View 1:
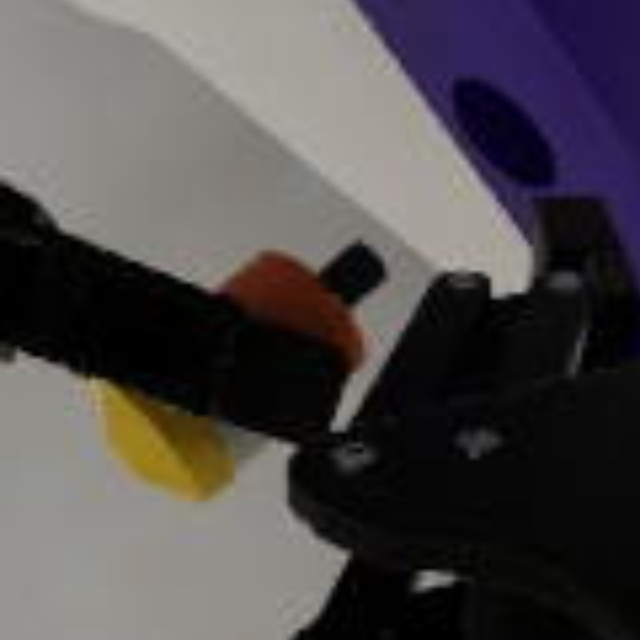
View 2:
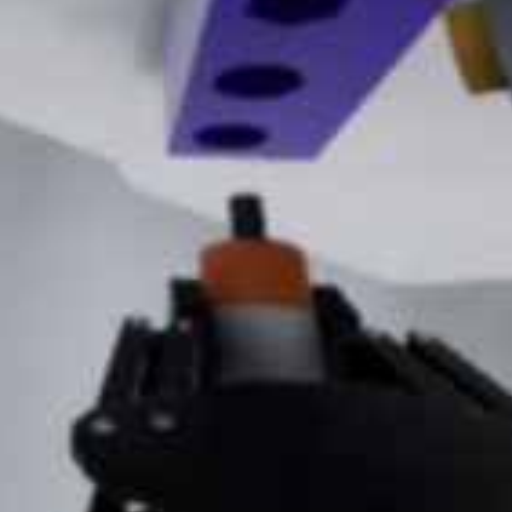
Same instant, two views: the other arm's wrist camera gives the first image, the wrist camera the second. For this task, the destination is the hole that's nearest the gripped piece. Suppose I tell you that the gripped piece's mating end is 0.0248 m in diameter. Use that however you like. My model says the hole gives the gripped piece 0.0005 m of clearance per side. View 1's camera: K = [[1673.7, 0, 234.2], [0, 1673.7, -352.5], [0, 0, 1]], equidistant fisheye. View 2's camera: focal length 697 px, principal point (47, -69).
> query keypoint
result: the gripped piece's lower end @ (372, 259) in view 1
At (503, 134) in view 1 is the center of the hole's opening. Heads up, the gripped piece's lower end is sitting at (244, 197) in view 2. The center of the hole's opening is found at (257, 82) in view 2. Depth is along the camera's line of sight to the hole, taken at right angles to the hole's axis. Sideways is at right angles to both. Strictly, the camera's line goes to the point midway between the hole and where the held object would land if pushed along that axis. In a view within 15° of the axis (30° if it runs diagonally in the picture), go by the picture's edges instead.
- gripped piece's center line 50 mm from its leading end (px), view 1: (154, 436)
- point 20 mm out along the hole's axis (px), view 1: (425, 203)
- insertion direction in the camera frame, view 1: [0.75, -0.48, 0.46]
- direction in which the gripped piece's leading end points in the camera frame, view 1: [0.75, -0.47, 0.46]
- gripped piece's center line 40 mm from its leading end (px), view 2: (263, 370)
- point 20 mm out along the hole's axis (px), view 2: (265, 150)
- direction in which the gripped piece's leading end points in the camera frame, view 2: [0.05, -0.81, 0.58]
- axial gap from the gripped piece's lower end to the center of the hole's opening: 31.8 mm
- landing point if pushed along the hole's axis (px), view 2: (233, 86)
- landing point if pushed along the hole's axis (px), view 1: (496, 150)
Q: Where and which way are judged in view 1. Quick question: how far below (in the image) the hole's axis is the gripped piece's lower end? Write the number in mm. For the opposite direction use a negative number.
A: 1.3
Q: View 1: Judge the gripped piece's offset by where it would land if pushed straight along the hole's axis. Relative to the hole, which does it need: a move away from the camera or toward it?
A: toward
